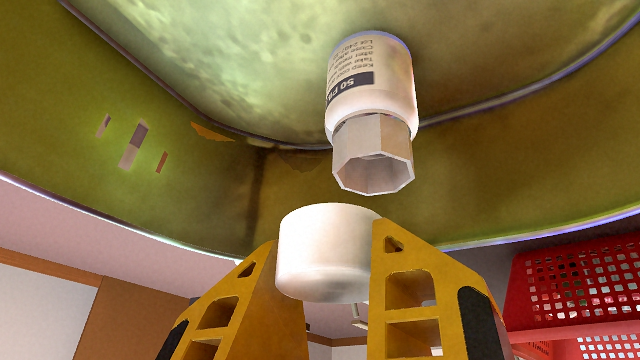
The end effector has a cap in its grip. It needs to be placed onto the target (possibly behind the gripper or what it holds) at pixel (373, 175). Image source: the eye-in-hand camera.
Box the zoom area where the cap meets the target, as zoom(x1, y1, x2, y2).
zoom(190, 120, 430, 360)
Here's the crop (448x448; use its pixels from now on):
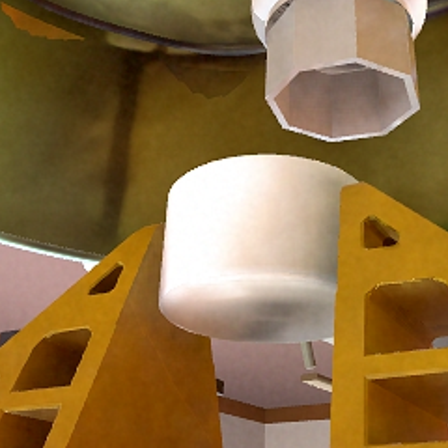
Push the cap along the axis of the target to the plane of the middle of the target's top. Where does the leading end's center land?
(271, 101)
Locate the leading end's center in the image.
(267, 202)
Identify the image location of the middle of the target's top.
(342, 103)
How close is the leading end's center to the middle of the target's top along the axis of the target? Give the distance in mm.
21 mm
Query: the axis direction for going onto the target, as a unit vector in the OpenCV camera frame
[0.05, -0.85, 0.53]
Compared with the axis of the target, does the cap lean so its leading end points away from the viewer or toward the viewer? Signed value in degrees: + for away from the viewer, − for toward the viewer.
1
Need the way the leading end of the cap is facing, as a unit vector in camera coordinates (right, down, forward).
[0.02, -0.83, 0.55]
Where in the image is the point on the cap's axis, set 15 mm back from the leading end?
(267, 286)
